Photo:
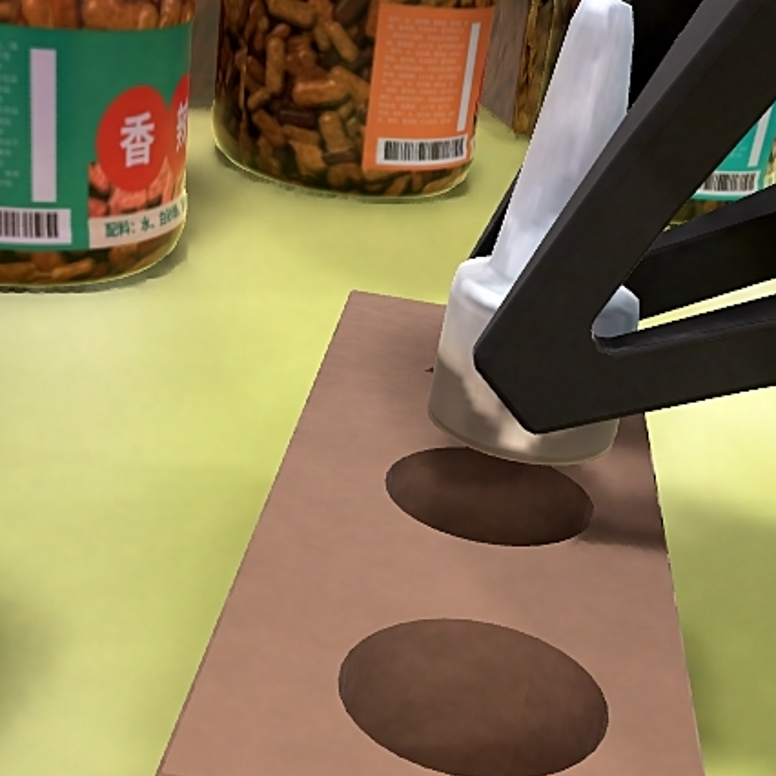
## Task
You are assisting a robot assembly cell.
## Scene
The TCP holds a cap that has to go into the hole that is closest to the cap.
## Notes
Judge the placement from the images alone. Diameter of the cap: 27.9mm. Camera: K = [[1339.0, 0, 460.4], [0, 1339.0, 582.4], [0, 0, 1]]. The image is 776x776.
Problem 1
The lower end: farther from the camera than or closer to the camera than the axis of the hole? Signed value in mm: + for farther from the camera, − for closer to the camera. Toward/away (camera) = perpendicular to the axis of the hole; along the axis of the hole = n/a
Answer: 0
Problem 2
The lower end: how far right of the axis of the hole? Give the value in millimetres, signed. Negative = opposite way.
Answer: 2
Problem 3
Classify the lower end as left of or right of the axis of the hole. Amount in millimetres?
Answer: Right, 2 mm
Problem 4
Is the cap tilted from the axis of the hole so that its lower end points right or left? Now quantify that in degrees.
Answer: Left, 1.2°
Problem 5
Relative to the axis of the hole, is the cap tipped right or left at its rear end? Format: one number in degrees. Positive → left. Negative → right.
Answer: -1.2
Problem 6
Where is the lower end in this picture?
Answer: (519, 425)
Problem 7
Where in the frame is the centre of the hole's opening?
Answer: (490, 493)
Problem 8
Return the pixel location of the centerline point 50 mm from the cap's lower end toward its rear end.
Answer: (594, 70)
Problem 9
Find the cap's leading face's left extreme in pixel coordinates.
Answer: (426, 406)
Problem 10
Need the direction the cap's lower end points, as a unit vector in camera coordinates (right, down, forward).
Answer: [-0.17, 0.86, 0.49]
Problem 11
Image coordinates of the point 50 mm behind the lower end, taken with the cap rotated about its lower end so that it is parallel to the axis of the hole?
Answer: (586, 69)
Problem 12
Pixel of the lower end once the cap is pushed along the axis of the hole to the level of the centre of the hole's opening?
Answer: (506, 495)
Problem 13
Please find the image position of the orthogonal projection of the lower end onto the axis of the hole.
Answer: (503, 423)
